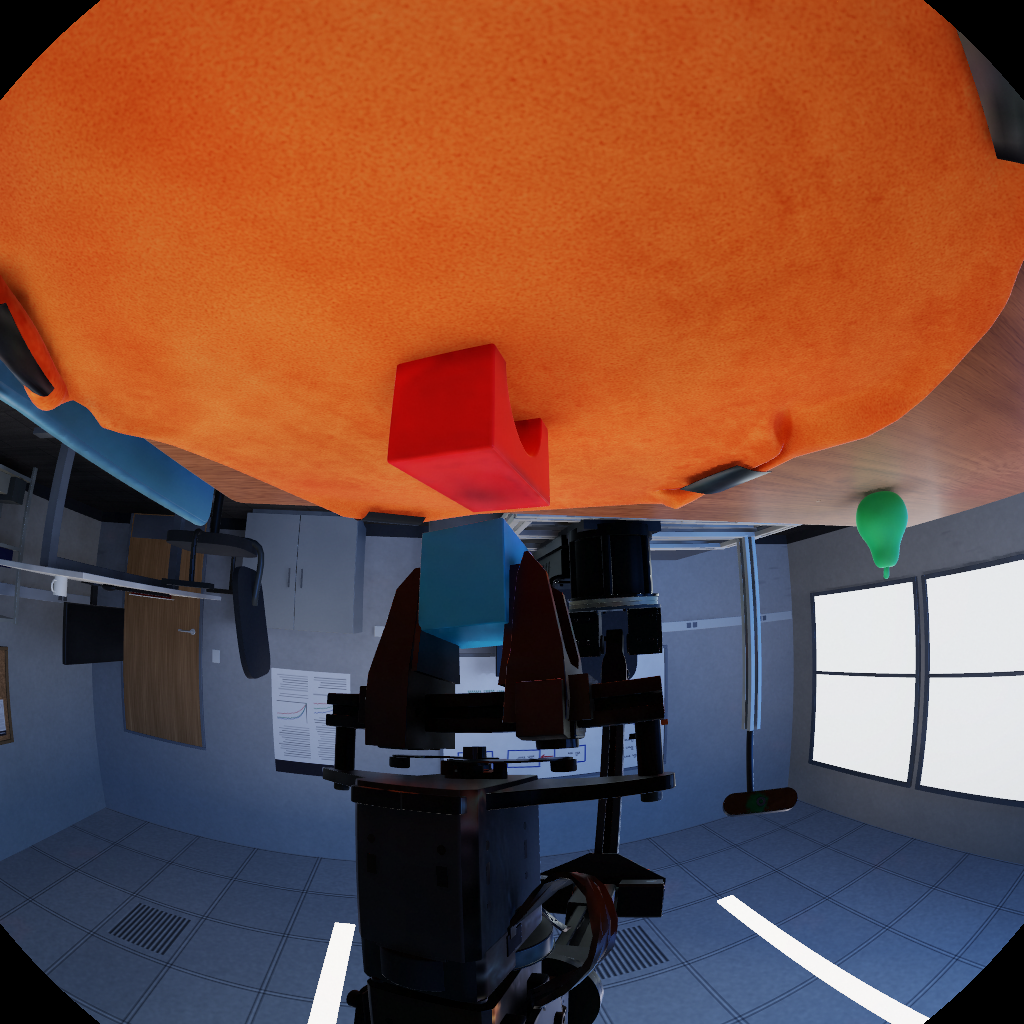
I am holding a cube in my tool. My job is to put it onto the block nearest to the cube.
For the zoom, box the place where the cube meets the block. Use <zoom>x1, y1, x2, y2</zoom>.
<zoom>310, 330, 660, 680</zoom>
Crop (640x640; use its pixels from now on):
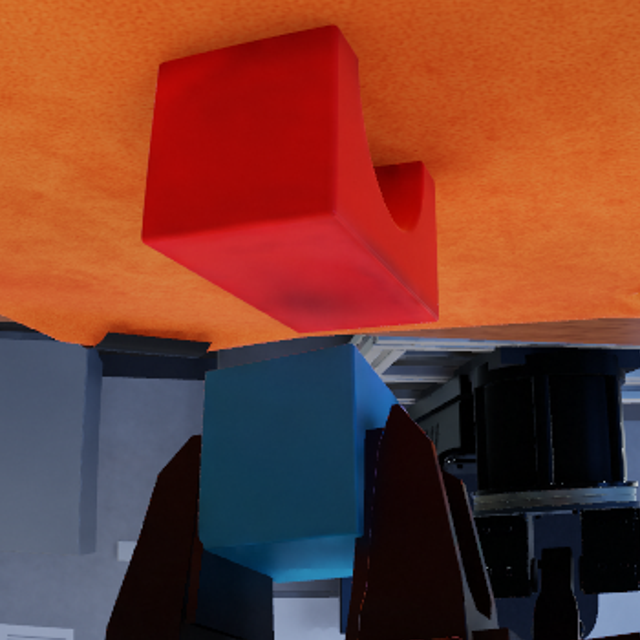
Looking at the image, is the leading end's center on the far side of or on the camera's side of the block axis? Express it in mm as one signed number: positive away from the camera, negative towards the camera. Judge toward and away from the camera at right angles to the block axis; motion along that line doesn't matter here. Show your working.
Leading end at (310, 391), block at (312, 288)
Gap along the axis ≈ 15.0 mm
Pushed straight on, it lands at (311, 307)
Its miss has a component of 18.2 px away from the camera
Scale that way ≈ 1.63 px/mm
Offset = 18.2 / 1.63 = 11.2 mm
=> 11.2
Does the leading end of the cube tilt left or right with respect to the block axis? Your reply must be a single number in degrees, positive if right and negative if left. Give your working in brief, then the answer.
Leading end at (310, 391)
20 mm back along its center line: (311, 505)
If it were straight, that would be at (309, 509)
The difference has a component of 1.4 px right
At about 6.09 px/mm, that's 1.4 / 6.09 = 0.2 mm
Its rear end leans asin(0.2 / 20) = 1° that way, so its leading end points left
=> -1
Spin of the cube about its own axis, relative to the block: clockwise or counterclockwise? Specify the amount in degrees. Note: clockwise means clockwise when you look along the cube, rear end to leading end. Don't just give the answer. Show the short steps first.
Across its leading end, its midline runs from (241, 402) to (383, 379)
Matched to the block, that would run from (241, 402) to (383, 379)
So it's rolled about 0°
=> 0 degrees
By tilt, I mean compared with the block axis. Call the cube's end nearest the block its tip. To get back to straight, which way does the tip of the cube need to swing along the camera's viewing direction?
Toward the camera
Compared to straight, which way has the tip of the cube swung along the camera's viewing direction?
Away from the camera
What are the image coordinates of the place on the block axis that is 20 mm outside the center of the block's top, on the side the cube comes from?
(310, 411)
